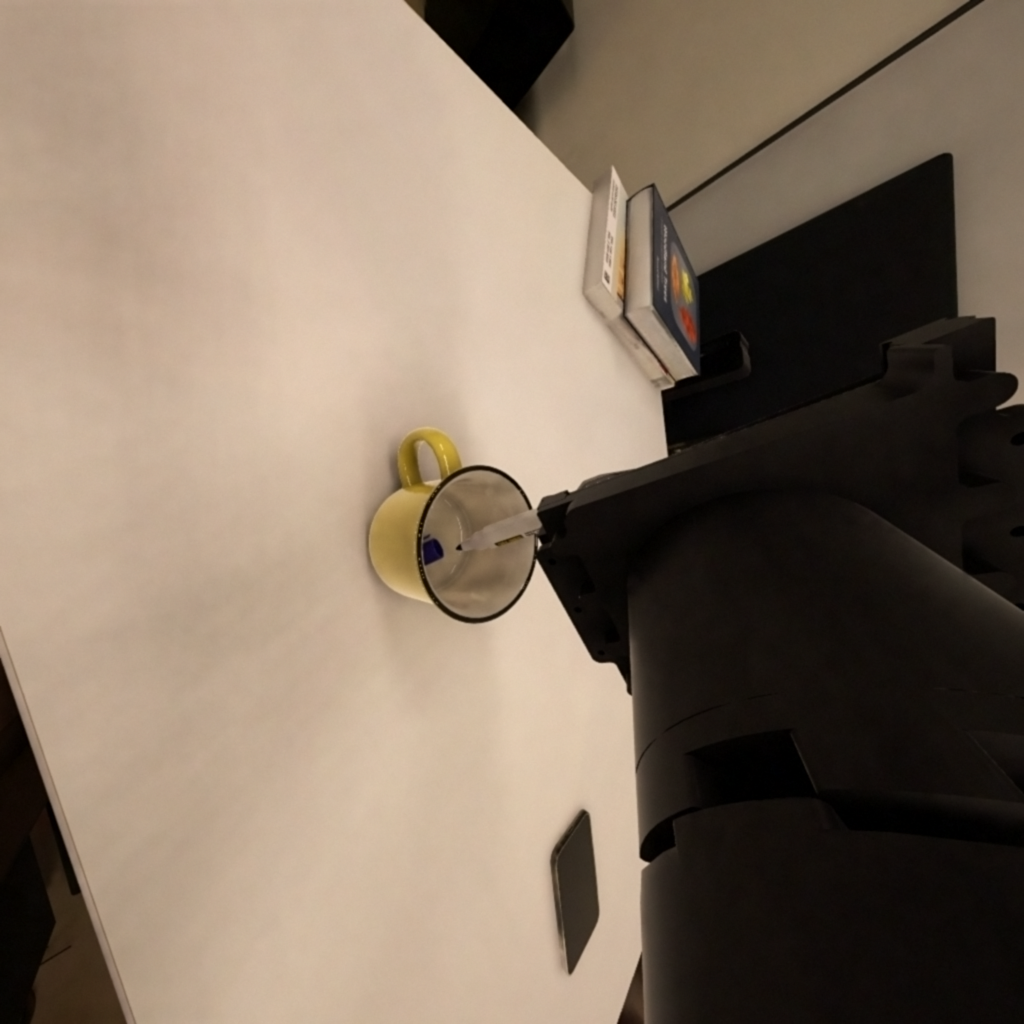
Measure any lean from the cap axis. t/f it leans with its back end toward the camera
true

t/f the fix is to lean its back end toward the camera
false

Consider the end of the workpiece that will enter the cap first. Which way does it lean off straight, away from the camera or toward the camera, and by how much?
Away from the camera, 20°

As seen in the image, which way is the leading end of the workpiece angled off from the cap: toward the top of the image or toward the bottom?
top

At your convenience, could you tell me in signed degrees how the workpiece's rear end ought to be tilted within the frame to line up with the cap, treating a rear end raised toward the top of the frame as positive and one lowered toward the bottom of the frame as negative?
+5°

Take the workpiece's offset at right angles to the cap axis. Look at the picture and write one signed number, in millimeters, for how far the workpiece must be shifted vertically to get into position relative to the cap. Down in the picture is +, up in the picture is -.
-6.1 mm

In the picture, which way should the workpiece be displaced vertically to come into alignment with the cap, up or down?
Up
